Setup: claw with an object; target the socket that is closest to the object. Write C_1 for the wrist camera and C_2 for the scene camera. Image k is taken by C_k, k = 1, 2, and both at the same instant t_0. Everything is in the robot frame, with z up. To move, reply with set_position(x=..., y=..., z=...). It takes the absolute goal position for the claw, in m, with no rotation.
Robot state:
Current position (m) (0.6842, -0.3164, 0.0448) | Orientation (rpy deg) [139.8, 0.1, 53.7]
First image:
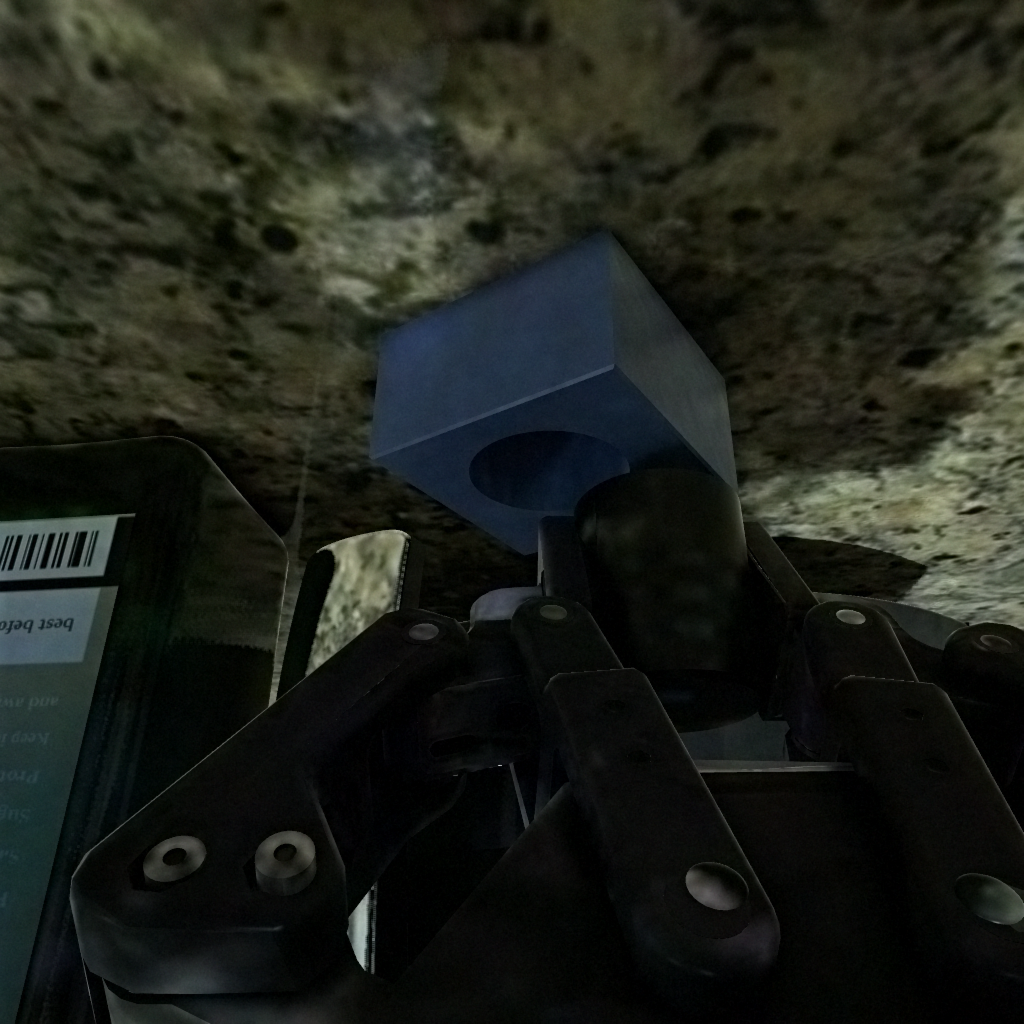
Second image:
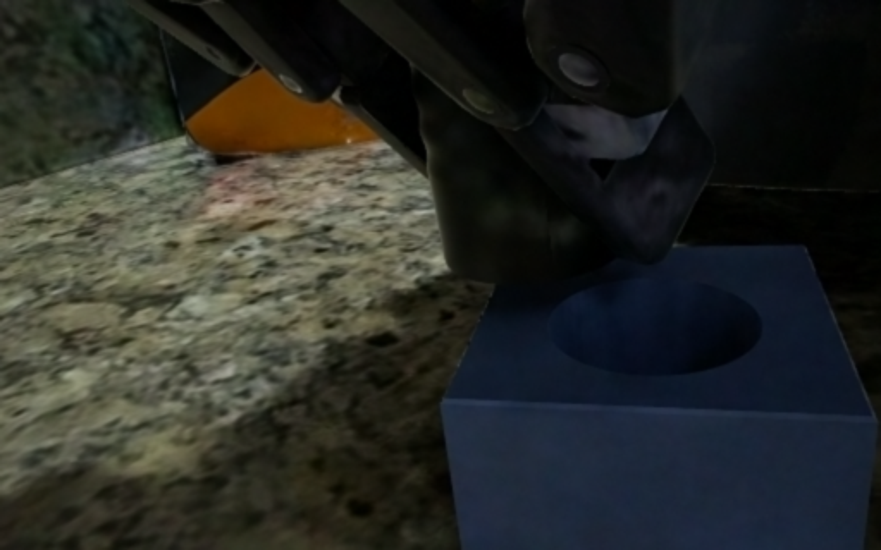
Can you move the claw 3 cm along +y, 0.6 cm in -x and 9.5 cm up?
set_position(x=0.6782, y=-0.2864, z=0.1398)

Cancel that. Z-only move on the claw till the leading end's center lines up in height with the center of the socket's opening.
set_position(x=0.6842, y=-0.3164, z=0.0348)
